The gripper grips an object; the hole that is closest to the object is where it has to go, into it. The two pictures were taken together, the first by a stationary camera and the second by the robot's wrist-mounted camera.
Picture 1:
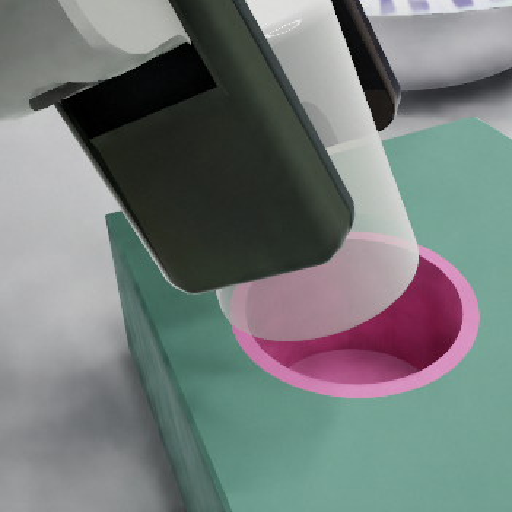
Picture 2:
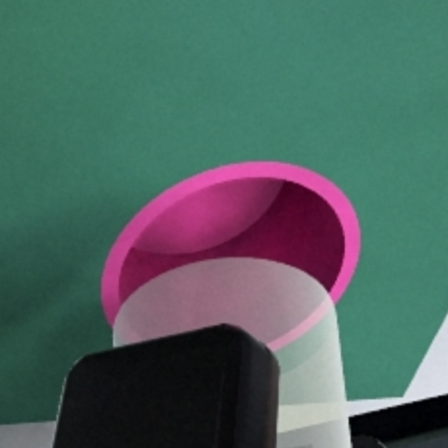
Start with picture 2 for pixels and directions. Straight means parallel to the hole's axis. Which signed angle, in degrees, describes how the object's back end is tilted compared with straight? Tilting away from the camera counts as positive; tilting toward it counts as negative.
+5°
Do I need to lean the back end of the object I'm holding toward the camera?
Yes.
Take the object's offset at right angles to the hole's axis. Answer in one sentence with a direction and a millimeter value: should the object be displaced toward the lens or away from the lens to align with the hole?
It should be displaced 2.5 mm toward the lens.
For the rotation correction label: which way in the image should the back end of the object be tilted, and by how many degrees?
Right, 12°
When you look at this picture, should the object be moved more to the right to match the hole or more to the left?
right
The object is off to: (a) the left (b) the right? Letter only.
a
